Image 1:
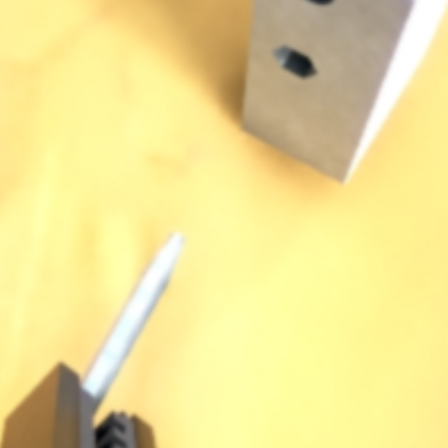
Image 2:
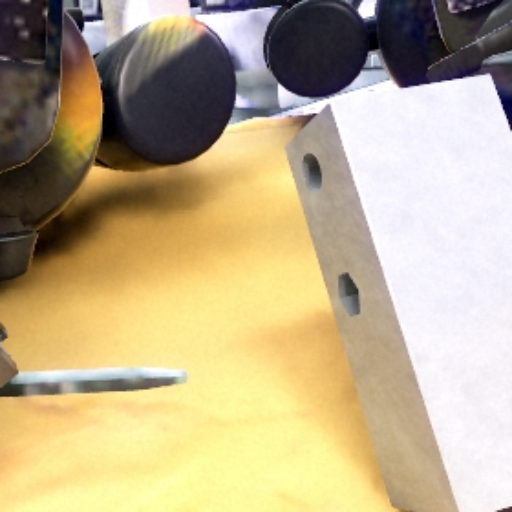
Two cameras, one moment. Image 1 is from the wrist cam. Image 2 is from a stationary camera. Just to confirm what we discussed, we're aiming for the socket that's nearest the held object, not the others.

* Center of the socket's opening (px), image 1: (294, 62)
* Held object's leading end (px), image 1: (178, 236)
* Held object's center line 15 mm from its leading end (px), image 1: (134, 314)
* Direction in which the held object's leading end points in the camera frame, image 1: [0.49, -0.77, 0.41]
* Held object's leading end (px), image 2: (185, 376)
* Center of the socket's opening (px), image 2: (348, 294)
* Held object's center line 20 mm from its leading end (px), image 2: (69, 382)
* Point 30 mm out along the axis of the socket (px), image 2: (192, 331)
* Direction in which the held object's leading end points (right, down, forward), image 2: [0.96, 0.01, 0.28]
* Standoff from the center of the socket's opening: 32.7 mm
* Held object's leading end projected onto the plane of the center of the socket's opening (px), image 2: (356, 334)
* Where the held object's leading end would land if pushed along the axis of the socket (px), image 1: (281, 76)

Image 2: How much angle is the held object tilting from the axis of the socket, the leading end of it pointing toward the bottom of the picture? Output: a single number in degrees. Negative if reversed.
10

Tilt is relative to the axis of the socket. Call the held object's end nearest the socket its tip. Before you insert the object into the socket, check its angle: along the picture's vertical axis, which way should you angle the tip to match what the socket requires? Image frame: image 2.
Up

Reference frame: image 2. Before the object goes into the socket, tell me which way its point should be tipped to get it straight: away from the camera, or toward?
Toward

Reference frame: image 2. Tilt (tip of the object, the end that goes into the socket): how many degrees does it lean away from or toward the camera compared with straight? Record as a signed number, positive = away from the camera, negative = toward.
5°
